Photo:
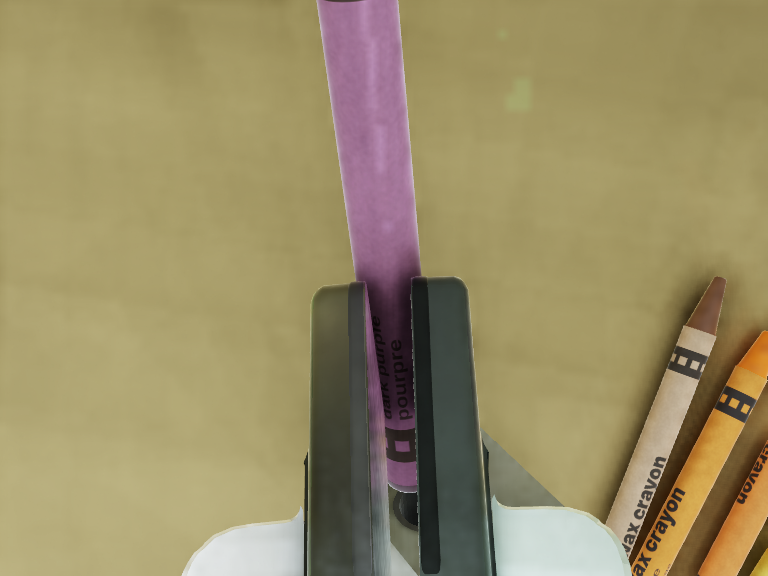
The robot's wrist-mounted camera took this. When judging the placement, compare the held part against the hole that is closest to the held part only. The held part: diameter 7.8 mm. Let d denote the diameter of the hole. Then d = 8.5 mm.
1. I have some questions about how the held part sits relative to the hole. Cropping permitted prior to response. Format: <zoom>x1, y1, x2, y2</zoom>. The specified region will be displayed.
<zoom>240, 236, 580, 576</zoom>
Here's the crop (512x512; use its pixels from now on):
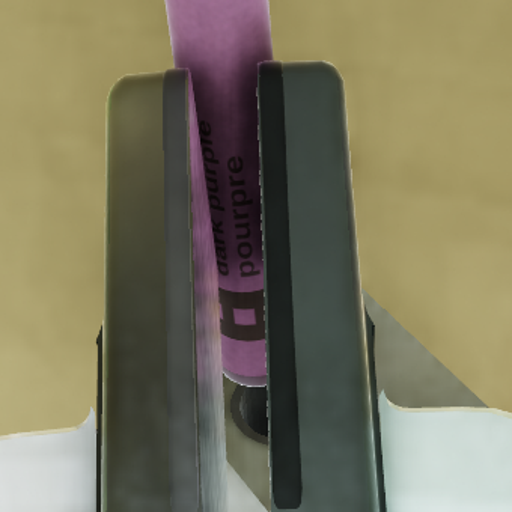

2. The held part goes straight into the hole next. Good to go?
Not yet. Move the held part 2.0 mm to the right and 4.4 mm further from the camera. Then guide it straight in.

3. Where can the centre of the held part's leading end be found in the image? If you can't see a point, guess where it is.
[257, 358]

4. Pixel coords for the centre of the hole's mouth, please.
[281, 404]

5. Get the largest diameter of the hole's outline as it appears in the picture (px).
83 px

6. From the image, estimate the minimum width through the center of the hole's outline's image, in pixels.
66 px

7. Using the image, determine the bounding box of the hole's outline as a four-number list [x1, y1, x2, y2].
[240, 371, 323, 438]

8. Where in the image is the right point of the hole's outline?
[323, 400]

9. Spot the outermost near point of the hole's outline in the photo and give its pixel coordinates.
[284, 438]

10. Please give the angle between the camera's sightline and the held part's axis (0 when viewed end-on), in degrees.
42 degrees

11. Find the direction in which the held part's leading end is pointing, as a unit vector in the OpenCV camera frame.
[0.10, 0.81, 0.58]

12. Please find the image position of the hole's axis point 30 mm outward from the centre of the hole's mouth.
[264, 182]
